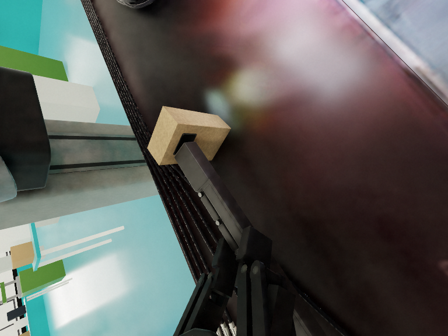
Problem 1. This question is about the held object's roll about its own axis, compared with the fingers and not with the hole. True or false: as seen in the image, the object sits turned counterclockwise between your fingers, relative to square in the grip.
False
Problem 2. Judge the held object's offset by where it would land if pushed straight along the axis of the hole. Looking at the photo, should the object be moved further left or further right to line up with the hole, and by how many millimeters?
Further right, 3 mm
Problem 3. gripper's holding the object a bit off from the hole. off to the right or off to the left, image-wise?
to the left
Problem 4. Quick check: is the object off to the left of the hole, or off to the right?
It's off to the left.
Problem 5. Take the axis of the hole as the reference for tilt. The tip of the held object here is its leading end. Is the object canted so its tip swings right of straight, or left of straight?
Right
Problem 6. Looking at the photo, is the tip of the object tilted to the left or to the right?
To the right.
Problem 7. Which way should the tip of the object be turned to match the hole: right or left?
Left
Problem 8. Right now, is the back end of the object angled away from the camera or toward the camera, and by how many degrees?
Away from the camera, 11 degrees
